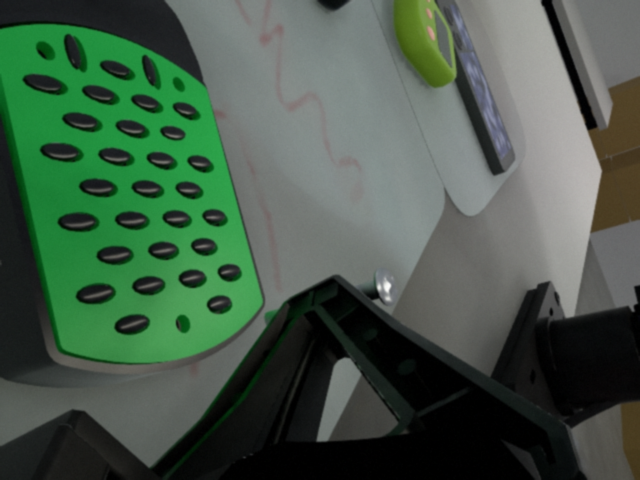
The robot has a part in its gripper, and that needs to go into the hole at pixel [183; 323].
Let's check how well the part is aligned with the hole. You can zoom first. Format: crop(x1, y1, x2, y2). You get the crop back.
crop(170, 180, 440, 450)
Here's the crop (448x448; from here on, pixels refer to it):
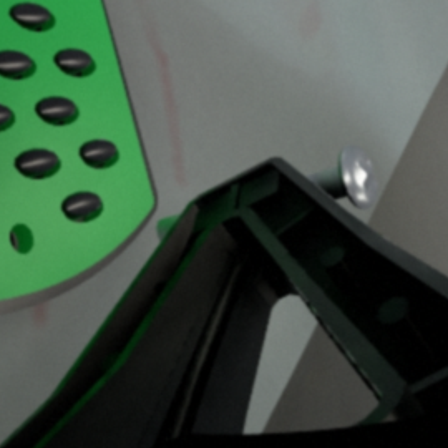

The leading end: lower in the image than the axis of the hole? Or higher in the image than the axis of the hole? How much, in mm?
lower, 4.7 mm

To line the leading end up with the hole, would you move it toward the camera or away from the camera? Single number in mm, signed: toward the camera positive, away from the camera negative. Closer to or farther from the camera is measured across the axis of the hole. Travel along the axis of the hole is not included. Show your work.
Leading end at (165, 232), hole at (22, 238)
Gap along the axis ≈ 18.5 mm
Pushed straight in, it lands at (68, 259)
Its miss has a component of 39.0 px away from the camera
Scale that way ≈ 5.16 px/mm
Offset = 39.0 / 5.16 = 7.6 mm
So: 7.6
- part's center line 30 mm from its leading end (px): (361, 175)
